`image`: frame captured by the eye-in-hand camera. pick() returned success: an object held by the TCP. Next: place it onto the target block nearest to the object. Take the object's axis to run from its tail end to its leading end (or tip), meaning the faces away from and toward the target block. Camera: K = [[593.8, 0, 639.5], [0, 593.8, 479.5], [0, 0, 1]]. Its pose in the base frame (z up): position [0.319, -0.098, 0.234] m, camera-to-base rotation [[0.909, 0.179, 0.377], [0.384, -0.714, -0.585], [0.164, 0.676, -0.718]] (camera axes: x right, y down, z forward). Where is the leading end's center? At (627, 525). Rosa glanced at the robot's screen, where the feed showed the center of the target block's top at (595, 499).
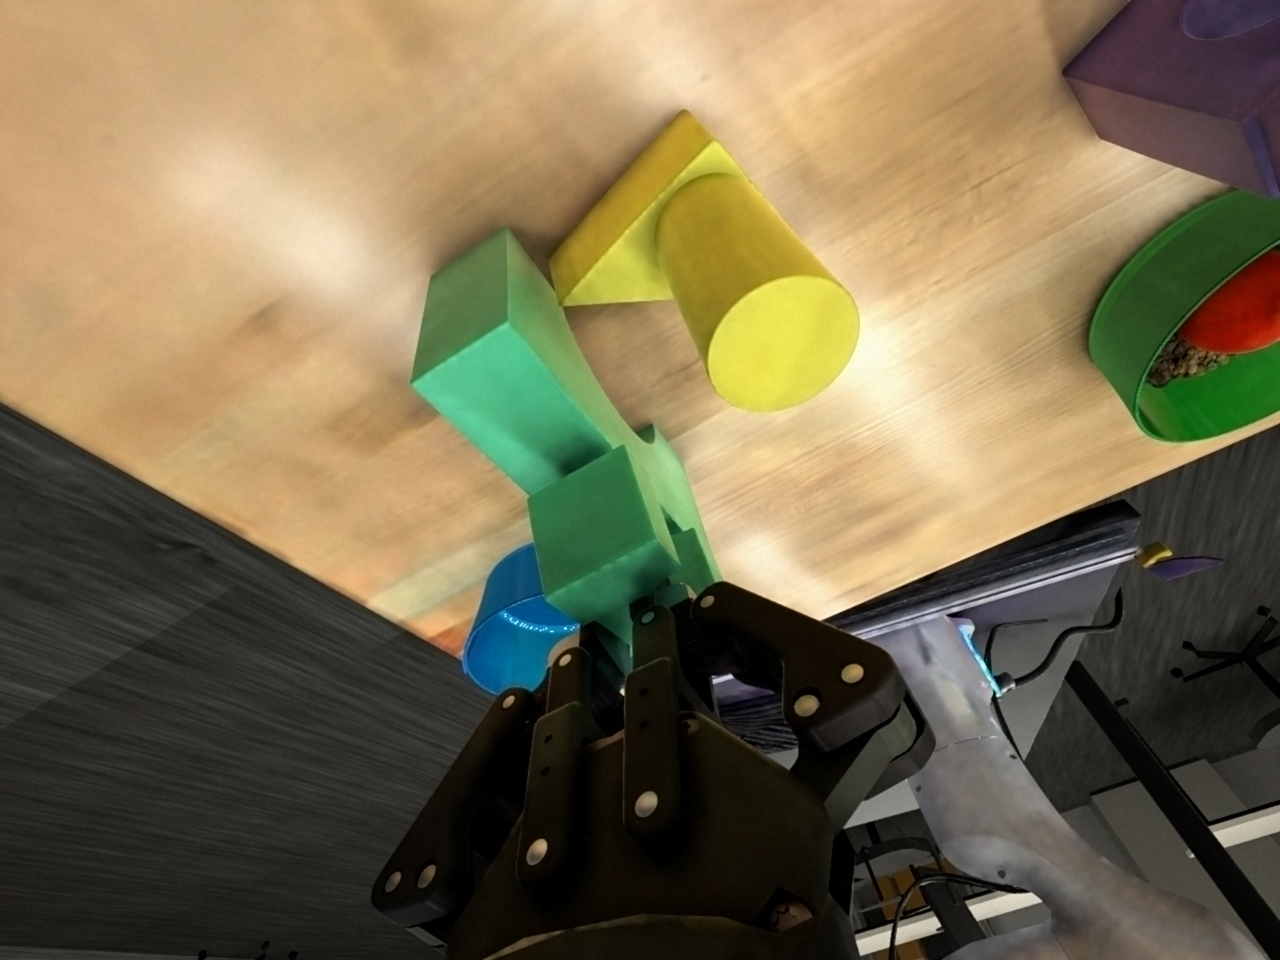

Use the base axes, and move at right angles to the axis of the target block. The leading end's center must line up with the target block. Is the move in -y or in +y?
-y
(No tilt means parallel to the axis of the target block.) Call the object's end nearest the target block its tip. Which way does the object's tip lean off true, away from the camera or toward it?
Toward
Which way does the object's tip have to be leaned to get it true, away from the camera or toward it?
Away
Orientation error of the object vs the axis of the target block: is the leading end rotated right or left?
left
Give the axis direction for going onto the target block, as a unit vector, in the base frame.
[0.00, 0.00, -1.00]
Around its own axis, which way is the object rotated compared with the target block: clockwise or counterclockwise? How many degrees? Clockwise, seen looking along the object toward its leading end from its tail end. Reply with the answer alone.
clockwise, 1°
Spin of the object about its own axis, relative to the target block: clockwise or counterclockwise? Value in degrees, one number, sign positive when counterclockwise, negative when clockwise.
-1
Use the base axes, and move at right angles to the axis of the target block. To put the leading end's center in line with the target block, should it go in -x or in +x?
-x
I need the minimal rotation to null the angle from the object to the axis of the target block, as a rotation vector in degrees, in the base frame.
[-2, -6, 0]
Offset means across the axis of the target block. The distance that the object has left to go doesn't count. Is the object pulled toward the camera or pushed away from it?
pushed
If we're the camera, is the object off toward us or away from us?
away from us
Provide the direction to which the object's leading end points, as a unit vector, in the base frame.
[-0.11, 0.04, -0.99]
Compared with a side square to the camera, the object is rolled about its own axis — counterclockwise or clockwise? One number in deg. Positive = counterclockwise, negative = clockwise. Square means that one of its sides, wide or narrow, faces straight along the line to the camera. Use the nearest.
18
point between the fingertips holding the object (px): (627, 580)
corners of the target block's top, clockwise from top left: (407, 386), (507, 321), (720, 574), (649, 608)
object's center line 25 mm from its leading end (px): (644, 583)
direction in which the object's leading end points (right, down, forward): [-0.25, -0.72, 0.65]
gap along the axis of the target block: 13.5 mm
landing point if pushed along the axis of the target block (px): (621, 499)
